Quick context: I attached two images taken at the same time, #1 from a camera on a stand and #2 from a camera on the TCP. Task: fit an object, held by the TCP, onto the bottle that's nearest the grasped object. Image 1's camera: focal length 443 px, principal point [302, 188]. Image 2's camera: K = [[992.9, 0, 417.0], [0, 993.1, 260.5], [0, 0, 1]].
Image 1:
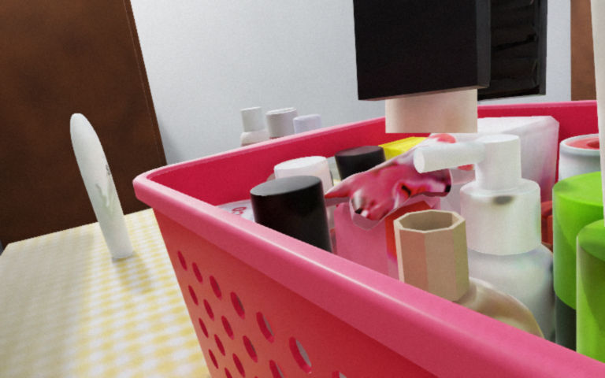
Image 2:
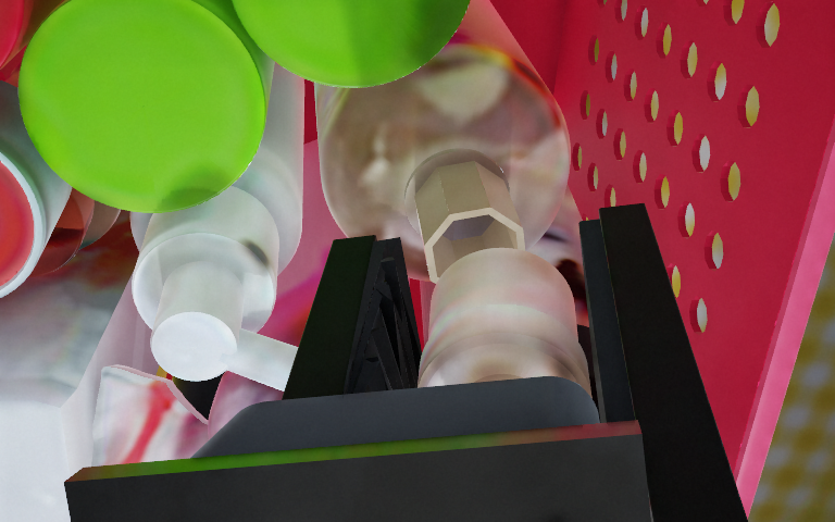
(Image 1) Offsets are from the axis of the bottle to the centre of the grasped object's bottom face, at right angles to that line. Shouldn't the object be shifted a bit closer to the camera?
No
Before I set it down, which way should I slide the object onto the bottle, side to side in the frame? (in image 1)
Left
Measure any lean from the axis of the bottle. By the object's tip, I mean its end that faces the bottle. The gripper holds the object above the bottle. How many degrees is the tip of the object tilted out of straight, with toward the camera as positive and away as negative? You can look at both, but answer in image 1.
+9°
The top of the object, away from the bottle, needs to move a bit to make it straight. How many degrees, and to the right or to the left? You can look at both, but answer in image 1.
6° to the left
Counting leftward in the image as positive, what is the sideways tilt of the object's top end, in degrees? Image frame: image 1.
-6°
